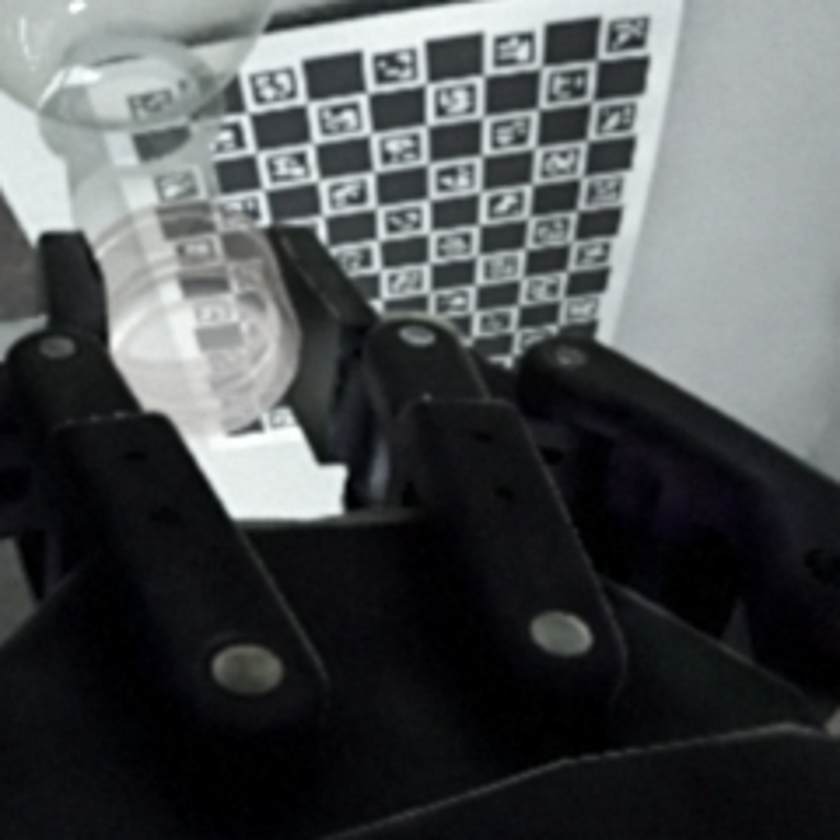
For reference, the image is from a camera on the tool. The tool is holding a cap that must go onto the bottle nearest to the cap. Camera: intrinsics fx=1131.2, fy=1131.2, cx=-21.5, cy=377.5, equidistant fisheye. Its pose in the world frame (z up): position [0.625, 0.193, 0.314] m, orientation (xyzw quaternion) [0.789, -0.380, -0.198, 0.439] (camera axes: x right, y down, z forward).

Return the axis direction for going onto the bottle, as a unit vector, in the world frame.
[0.00, 0.00, -1.00]
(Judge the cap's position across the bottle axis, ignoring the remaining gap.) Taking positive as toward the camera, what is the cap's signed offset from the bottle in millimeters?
-6.1 mm
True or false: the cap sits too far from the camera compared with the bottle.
True
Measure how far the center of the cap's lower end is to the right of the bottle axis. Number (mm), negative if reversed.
+2.9
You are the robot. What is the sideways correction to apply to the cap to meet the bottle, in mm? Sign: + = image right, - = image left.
-2.9 mm
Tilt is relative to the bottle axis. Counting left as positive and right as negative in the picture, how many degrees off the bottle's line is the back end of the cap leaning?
-4°
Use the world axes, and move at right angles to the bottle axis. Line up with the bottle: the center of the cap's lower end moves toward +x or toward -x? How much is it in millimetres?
1.4 mm +x
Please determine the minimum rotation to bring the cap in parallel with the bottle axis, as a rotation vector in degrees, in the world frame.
[10, -12, 0]
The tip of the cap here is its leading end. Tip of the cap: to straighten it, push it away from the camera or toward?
Toward
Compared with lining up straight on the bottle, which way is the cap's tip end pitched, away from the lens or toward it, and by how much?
Away from the lens, 15°
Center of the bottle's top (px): (132,121)
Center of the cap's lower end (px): (176,284)
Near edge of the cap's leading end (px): (162,201)
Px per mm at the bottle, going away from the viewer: 4.3
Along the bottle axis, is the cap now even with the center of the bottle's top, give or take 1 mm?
No
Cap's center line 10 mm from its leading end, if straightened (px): (184,338)
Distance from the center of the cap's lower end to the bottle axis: 6.7 mm
